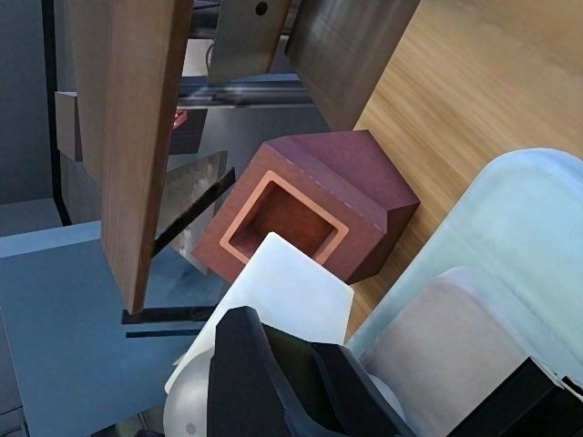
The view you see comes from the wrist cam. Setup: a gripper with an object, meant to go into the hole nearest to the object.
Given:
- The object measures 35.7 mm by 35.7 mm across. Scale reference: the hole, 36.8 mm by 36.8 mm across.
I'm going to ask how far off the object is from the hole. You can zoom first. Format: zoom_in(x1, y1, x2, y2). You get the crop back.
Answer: zoom_in(150, 100, 480, 430)
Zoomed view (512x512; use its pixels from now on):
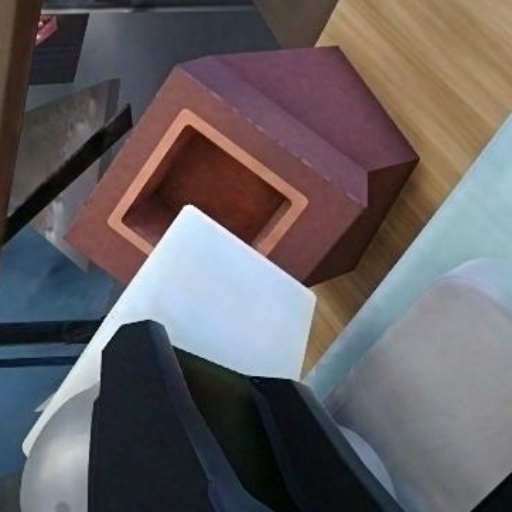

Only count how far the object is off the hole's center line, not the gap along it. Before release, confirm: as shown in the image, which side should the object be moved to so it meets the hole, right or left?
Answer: Left

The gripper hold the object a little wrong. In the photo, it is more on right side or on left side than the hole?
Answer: Right side

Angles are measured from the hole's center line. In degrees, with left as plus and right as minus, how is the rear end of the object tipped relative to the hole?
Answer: -4°

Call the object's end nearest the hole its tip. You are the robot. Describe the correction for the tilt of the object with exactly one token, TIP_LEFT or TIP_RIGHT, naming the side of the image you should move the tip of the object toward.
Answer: TIP_RIGHT

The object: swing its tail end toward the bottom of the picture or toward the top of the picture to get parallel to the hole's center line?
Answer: Down

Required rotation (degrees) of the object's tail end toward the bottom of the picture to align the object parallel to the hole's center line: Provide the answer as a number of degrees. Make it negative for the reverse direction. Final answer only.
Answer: 5

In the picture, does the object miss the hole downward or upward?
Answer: It misses downward in the picture.

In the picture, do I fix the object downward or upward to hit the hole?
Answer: Fix it upward in the picture.
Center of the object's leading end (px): [209, 307]
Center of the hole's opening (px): [203, 212]
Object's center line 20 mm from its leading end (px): [193, 341]
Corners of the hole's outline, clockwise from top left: [187, 122], [294, 202], [219, 297], [119, 221]
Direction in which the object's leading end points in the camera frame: [0.14, -0.16, 0.98]
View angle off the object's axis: 22 degrees
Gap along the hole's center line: 38.0 mm
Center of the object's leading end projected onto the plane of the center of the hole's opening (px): [239, 250]
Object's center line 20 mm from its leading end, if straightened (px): [186, 349]
